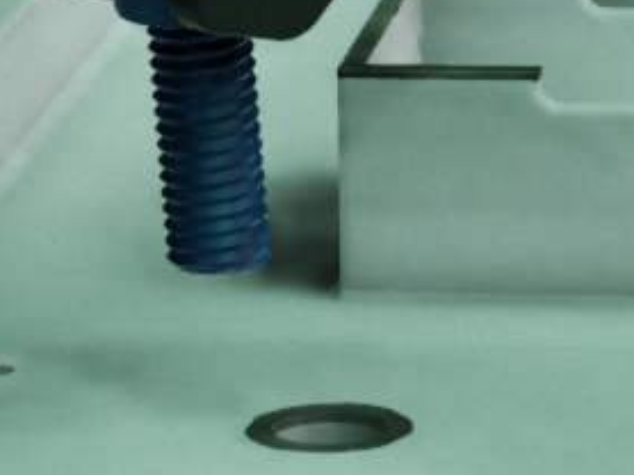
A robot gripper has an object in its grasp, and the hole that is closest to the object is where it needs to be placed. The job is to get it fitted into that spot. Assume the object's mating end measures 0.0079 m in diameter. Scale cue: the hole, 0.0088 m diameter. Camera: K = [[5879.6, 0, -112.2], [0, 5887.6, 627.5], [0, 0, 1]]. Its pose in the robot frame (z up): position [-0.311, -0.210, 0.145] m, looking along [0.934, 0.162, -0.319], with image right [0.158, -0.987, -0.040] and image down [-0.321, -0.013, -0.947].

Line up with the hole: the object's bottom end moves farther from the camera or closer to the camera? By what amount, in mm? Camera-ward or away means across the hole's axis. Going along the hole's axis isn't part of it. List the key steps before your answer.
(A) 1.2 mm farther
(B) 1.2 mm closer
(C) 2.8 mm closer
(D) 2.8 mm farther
Leading end at [219, 258], hole at [329, 427]
Gap along the axis ≈ 12.7 mm
Pushed straight in, it lands at [222, 419]
Its miss has a component of 10.5 px farther from the camera
Scale that way ≈ 3.79 px/mm
Offset = 10.5 / 3.79 = 2.8 mm
Answer: C
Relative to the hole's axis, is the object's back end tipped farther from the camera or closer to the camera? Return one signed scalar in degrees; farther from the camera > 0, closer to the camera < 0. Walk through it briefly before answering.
If it were straight, the object would be seen about 75° from end-on
It's seen about 71° from end-on
Its back end leans 75 - 71 = 4° closer to the camera, so its leading end points farther from the camera
Answer: -4
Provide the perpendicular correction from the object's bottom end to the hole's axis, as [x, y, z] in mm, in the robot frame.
[-1.9, -8.4, 0.0]
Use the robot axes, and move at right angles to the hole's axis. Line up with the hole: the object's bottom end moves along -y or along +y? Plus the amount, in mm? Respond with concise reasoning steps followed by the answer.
Move right ≈ 8.1 mm, along [0.10, -0.99, 0.00]
Move farther from the camera ≈ -2.8 mm, along [0.99, 0.10, 0.00]
y: 8.1 × -0.99 + -2.8 × 0.1 = -8.3 mm
Answer: 8.3 mm -y
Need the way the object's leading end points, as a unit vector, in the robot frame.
[0.07, -0.05, -1.00]
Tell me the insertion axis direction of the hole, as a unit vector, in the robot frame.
[0.00, 0.00, -1.00]
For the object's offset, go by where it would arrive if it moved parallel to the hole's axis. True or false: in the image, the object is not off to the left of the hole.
False
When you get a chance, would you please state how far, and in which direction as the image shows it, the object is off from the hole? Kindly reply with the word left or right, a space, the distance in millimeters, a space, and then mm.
left 8.1 mm
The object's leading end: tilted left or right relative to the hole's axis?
Right
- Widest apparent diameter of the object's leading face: 104 px
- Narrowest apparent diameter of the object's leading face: 33 px
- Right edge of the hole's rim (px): [388, 426]
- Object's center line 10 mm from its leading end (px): [208, 132]
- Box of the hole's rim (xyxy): [271, 410, 388, 444]
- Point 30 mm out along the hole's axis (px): [323, 40]
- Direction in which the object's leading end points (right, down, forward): [0.10, 0.92, 0.37]
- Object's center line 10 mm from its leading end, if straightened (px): [216, 130]
